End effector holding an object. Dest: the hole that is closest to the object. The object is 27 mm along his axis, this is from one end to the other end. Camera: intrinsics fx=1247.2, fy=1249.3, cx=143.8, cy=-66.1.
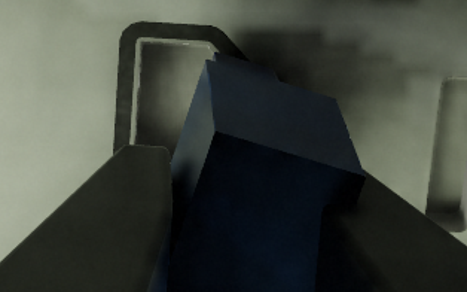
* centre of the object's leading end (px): (226, 140)
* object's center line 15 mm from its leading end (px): (237, 208)
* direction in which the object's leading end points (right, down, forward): [0.00, -0.23, 0.97]
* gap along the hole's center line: 2.4 mm
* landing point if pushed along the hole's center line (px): (225, 130)
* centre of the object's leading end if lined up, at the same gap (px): (185, 143)
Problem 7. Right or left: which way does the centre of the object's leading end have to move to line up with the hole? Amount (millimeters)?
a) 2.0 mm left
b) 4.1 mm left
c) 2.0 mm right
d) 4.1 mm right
b
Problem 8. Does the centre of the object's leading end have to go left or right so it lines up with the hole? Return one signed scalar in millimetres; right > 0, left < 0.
-4.1
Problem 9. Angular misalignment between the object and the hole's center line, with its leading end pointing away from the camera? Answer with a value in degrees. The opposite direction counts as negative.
1
